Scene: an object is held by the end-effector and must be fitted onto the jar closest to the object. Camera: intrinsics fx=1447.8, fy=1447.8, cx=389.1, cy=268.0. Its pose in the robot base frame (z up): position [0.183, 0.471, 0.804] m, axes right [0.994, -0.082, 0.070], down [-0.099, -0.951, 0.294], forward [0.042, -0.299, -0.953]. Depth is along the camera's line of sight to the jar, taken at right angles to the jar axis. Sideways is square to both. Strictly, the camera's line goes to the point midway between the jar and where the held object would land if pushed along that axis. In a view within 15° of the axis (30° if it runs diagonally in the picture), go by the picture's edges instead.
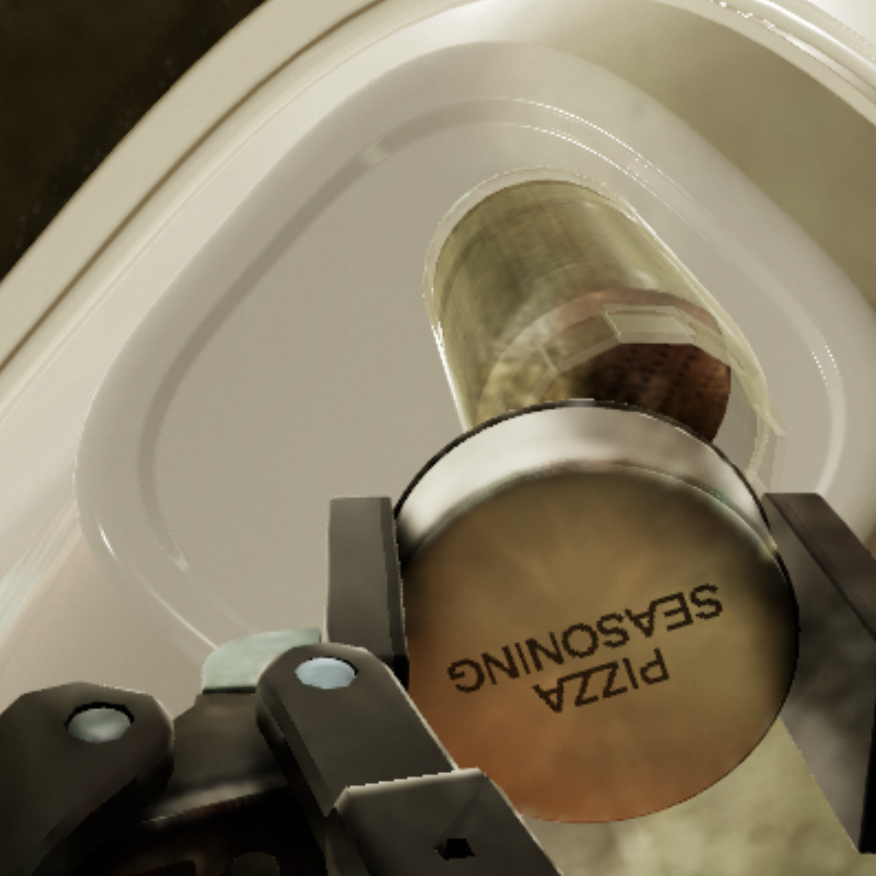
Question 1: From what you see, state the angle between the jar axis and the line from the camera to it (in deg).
29°
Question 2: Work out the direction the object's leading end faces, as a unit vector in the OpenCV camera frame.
[0.01, -0.31, 0.95]
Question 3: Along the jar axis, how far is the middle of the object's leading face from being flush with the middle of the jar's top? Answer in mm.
22.5 mm
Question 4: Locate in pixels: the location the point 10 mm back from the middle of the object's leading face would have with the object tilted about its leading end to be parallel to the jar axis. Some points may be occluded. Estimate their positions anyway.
(593, 627)
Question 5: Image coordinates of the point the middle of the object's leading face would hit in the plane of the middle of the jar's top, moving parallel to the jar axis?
(541, 492)
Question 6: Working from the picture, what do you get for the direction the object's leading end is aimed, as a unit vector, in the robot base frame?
[0.08, 0.01, -1.00]
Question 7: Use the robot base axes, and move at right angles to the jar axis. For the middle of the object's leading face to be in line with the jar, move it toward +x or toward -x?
+x
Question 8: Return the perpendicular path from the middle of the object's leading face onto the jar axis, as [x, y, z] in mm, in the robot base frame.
[13.3, 1.7, 0.0]
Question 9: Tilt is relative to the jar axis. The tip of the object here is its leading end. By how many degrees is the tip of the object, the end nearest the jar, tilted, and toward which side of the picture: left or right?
4° to the right
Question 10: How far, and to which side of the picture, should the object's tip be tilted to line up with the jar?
4° to the left
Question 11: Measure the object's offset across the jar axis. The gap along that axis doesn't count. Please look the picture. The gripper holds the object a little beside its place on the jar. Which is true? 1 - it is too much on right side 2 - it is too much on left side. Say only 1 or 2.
2
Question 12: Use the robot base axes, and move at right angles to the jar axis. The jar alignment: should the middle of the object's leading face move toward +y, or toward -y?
+y
